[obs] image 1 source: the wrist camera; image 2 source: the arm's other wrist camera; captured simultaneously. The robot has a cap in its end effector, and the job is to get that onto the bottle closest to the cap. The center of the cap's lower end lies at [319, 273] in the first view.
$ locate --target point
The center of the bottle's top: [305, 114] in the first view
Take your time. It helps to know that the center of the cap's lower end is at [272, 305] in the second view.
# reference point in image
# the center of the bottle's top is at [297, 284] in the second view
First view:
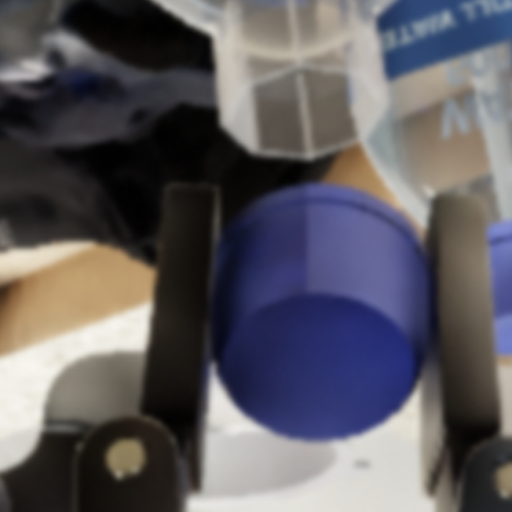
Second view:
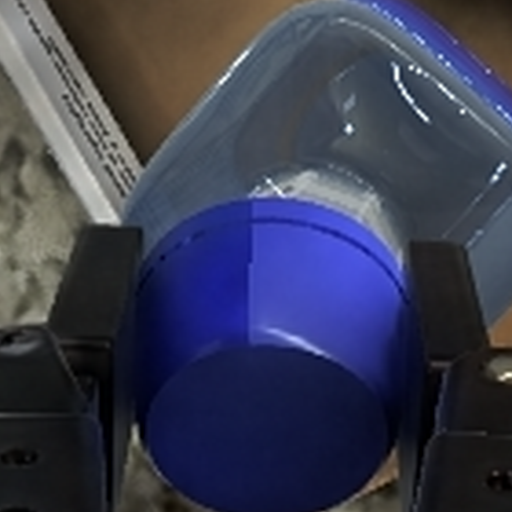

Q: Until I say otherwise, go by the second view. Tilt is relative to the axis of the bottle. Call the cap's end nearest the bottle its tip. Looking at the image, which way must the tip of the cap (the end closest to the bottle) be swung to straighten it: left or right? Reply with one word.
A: right

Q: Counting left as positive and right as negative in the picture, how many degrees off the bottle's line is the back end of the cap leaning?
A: -6°

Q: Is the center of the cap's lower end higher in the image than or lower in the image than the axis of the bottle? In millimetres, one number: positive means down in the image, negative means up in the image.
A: -3

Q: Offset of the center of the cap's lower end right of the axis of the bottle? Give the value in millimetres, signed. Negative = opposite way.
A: 1

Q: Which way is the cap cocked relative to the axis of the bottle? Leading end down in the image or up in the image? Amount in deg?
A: Up, 27 deg

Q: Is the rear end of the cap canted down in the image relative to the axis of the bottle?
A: Yes

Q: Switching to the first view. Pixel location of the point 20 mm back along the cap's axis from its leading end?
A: [318, 363]

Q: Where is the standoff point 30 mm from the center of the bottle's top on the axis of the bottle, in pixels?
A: [327, 288]

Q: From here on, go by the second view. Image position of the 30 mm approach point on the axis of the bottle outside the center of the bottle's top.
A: [260, 336]

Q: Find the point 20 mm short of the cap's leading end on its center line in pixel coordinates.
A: [266, 426]

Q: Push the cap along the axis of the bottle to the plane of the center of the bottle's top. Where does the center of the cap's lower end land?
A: [302, 264]

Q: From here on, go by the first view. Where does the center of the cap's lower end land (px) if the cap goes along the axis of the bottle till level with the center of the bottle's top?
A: [301, 125]

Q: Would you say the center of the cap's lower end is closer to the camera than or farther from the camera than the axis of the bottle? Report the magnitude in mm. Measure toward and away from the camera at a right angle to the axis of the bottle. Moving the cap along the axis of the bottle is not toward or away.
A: Farther, 3 mm

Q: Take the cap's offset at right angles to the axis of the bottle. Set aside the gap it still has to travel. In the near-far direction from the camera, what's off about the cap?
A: It's too far from the camera.
